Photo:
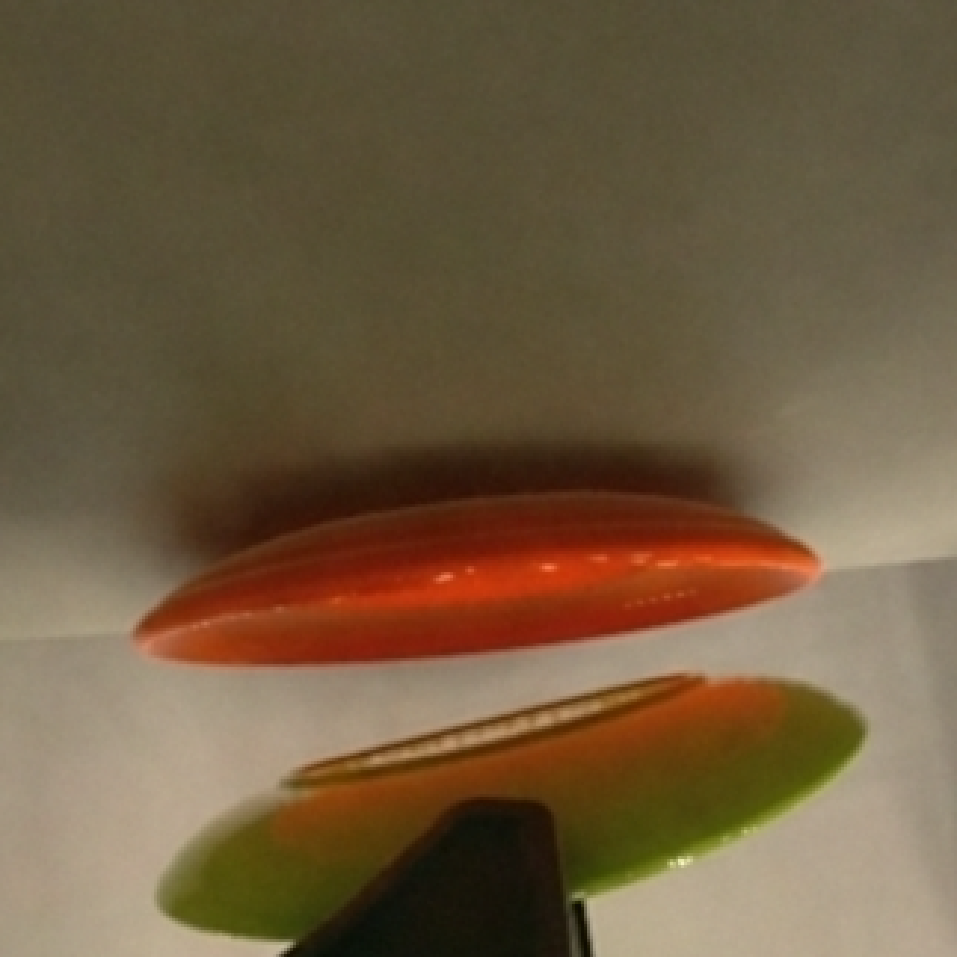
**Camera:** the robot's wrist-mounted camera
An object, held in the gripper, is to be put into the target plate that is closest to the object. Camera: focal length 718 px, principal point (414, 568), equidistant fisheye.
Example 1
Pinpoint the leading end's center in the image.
(491, 724)
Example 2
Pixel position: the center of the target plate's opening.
(480, 633)
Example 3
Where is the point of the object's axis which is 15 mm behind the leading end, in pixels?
(507, 790)
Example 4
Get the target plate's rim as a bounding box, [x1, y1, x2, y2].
[149, 566, 806, 665]
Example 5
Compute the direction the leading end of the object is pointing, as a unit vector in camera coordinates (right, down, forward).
[-0.23, -0.96, 0.19]
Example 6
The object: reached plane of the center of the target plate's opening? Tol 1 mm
no
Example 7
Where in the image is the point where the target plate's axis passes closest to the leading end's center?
(489, 723)
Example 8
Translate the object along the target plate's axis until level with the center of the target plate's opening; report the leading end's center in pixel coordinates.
(481, 630)
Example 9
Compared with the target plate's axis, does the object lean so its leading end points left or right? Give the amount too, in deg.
left, 8°
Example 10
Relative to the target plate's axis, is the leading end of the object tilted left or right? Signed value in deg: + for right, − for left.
-8
